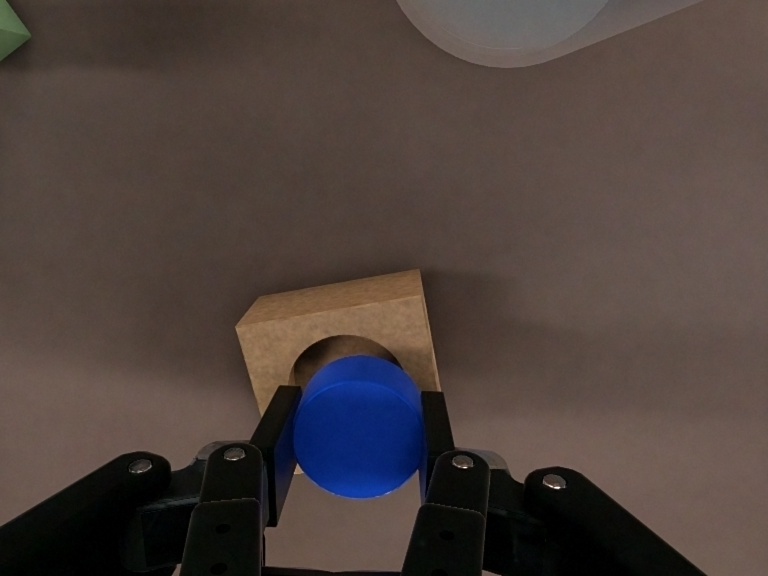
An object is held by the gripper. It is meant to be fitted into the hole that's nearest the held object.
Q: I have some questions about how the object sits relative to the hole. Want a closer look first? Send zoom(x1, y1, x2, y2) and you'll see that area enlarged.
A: zoom(180, 260, 490, 570)
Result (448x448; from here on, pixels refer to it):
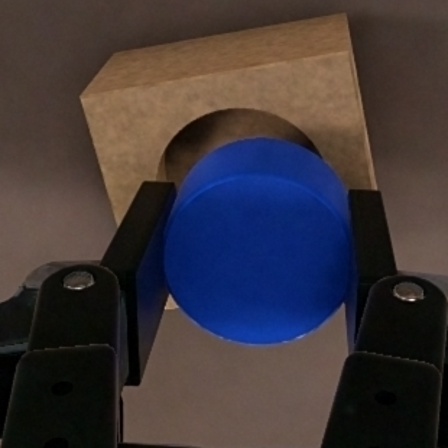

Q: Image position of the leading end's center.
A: (263, 220)

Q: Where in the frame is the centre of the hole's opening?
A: (242, 188)

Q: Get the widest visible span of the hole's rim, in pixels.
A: 174

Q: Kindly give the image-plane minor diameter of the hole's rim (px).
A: 155

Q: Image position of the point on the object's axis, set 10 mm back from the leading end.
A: (259, 244)

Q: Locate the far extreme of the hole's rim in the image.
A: (230, 263)

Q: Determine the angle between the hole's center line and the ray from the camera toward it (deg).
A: 29

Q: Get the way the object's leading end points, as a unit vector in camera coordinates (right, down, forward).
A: [0.03, -0.26, 0.97]

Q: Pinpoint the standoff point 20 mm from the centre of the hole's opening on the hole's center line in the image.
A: (232, 236)

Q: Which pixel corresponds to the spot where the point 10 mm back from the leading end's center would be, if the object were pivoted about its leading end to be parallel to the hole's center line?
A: (259, 246)

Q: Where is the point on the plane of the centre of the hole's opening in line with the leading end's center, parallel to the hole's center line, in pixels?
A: (265, 200)

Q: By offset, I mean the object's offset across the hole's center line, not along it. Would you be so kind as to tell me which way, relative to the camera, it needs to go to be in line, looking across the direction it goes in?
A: Toward the camera

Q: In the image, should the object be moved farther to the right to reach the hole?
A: No
